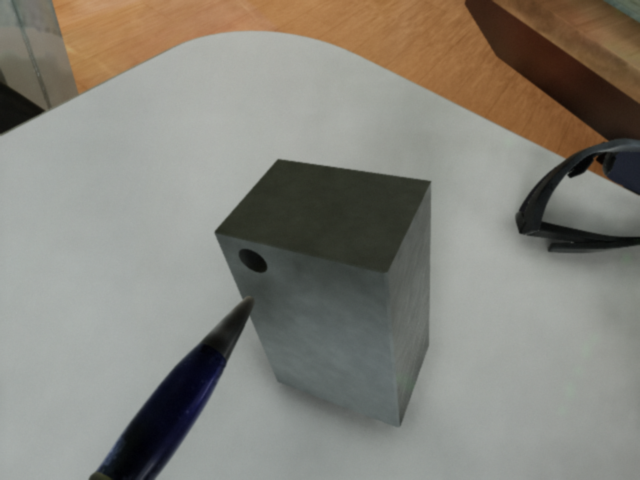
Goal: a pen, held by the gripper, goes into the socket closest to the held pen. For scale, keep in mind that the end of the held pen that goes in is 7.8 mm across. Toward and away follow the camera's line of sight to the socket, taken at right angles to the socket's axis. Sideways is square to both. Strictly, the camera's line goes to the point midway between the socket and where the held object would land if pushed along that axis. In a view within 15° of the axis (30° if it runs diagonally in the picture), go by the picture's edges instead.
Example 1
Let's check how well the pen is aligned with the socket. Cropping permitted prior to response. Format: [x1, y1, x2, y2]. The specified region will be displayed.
[180, 210, 370, 400]
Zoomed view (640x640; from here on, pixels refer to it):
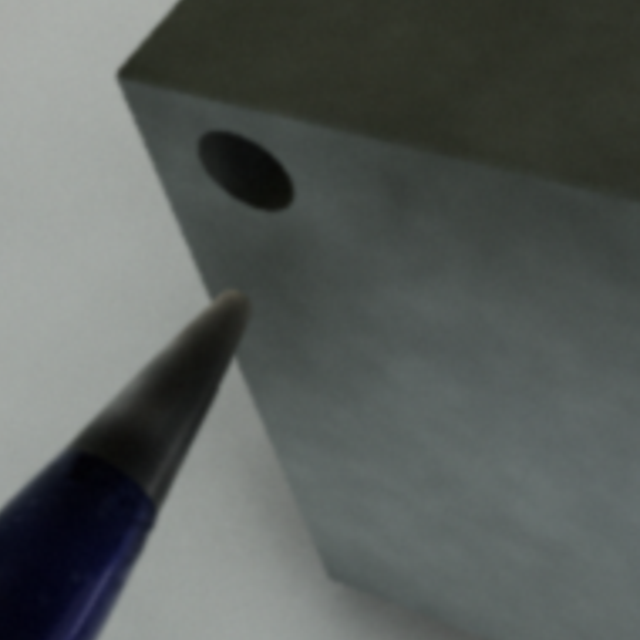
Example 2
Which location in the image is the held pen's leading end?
(239, 299)
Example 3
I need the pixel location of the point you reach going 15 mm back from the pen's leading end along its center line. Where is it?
(135, 446)
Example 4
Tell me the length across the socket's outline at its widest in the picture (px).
112
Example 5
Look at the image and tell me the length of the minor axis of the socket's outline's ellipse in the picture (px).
57
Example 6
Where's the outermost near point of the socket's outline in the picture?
(262, 147)
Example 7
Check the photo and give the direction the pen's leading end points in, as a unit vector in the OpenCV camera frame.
[0.41, -0.63, 0.66]
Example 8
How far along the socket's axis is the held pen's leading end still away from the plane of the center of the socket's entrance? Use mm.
10.4 mm
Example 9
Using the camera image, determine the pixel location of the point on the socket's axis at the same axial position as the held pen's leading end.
(177, 261)
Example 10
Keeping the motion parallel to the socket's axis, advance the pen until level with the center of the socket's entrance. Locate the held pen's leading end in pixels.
(304, 207)
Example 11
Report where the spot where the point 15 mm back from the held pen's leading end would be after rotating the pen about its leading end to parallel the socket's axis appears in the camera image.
(133, 450)
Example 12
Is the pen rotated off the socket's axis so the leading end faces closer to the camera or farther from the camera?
Farther
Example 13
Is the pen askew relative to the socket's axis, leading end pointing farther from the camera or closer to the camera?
Farther
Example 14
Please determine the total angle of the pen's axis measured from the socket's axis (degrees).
3
